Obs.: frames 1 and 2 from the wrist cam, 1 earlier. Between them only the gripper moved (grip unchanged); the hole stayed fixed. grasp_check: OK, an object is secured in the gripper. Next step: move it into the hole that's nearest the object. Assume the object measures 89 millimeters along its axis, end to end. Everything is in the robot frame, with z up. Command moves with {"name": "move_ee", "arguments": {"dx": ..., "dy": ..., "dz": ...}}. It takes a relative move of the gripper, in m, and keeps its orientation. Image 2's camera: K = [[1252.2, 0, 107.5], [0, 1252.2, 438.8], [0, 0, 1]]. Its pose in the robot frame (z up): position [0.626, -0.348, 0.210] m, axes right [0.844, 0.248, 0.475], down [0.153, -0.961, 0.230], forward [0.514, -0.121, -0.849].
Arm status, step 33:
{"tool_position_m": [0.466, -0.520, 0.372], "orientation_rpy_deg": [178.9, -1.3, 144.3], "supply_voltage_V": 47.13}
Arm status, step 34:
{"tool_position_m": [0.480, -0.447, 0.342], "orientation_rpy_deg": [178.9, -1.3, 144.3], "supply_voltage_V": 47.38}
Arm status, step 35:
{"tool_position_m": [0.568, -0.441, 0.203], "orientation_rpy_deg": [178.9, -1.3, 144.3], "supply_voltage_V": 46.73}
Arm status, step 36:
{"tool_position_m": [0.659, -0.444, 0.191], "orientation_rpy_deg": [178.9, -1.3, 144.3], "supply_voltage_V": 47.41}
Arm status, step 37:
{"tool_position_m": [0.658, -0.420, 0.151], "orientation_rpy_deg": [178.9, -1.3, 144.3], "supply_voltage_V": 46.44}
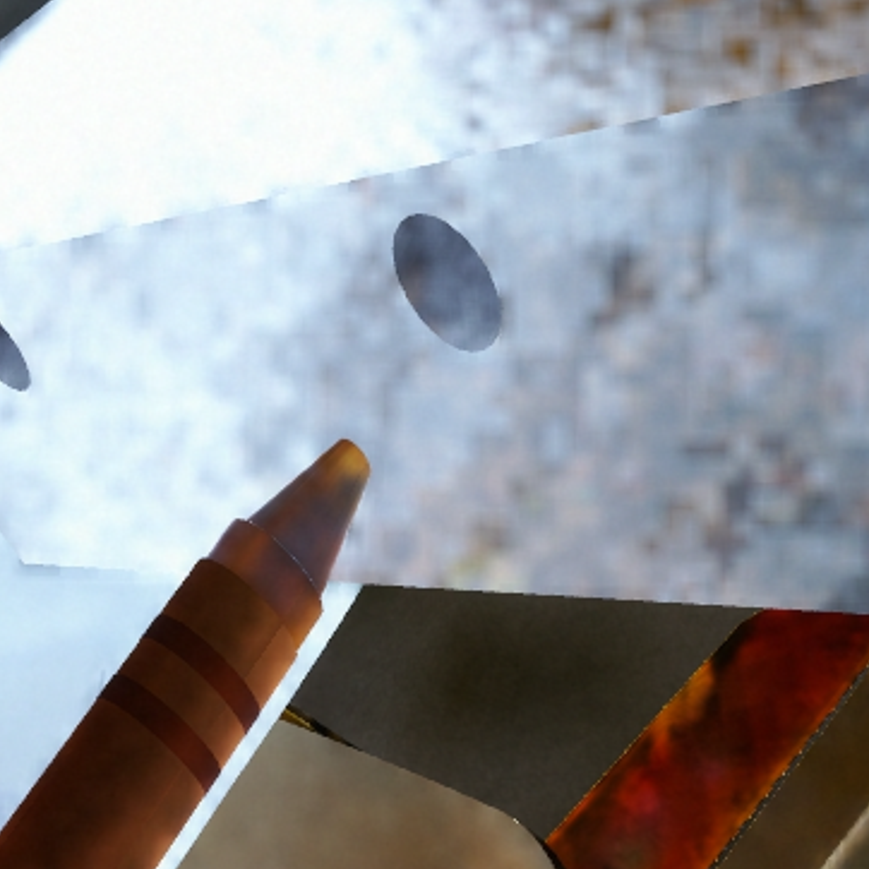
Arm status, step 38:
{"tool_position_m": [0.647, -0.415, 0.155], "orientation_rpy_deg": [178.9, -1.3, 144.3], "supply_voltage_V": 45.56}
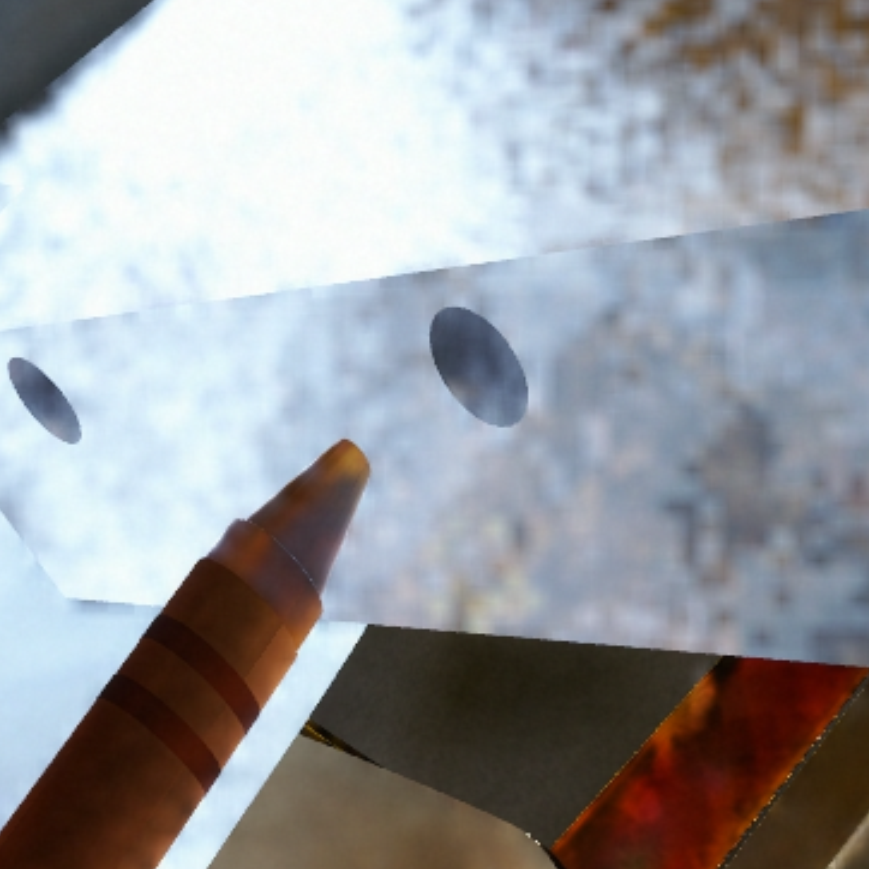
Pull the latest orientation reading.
[178.9, -1.3, 144.3]

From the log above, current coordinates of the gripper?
[0.647, -0.415, 0.155]

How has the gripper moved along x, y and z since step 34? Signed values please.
[0.167, 0.032, -0.187]
